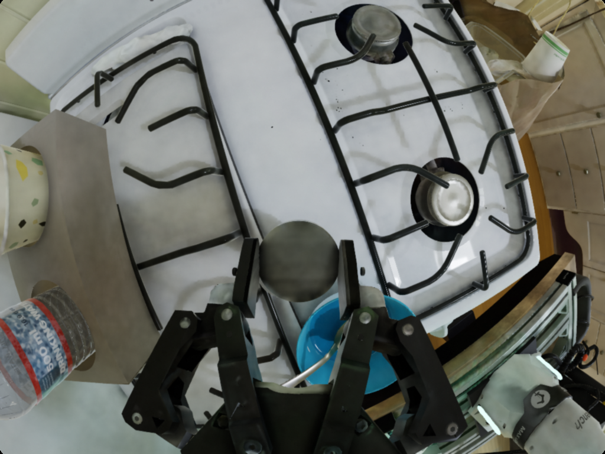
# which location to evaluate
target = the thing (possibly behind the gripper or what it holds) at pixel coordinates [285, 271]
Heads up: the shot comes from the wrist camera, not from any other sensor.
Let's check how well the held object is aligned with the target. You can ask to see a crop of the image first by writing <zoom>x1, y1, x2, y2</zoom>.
<zoom>200, 160, 380, 340</zoom>
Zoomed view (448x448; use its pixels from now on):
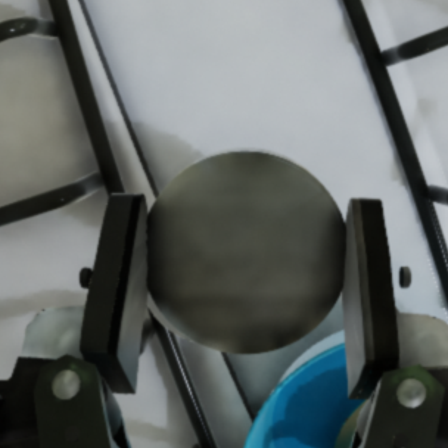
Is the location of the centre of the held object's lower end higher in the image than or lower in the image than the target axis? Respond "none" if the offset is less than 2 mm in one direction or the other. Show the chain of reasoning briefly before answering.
Leading end at (245, 243), target at (212, 277)
Gap along the axis ≈ 14.3 mm
Pushed straight on, it lands at (245, 231)
Its miss has a component of 45.8 px up in the image
Scale that way ≈ 3.79 px/mm
Offset = 45.8 / 3.79 = 12.1 mm
So: Higher
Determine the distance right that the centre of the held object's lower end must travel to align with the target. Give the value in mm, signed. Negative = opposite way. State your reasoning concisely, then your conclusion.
Leading end at (245, 243), target at (212, 277)
Gap along the axis ≈ 14.3 mm
Pushed straight on, it lands at (245, 231)
Its miss has a component of 33.2 px right
Scale that way ≈ 3.91 px/mm
Offset = 33.2 / 3.91 = 8.5 mm
So: -8.5
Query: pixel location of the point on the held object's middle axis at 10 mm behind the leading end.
(245, 253)
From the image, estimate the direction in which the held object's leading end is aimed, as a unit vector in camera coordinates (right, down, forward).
[-0.01, -0.09, 1.00]
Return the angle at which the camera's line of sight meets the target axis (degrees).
16 deg
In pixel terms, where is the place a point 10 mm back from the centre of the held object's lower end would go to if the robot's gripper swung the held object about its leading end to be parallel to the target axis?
(245, 254)
